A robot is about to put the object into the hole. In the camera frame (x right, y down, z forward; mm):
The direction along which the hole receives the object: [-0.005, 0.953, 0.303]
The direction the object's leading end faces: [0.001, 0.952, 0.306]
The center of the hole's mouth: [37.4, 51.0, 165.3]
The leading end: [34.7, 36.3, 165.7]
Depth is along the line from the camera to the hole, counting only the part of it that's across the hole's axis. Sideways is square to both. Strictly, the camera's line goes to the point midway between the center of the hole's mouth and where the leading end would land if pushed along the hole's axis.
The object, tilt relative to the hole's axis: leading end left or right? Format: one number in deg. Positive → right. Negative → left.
0.3
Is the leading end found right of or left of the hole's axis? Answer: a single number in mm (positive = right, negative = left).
-4
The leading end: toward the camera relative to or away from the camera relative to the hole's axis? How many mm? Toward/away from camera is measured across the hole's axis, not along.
Away, 4 mm
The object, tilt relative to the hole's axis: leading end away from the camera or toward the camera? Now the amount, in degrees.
Away, 0.3 degrees
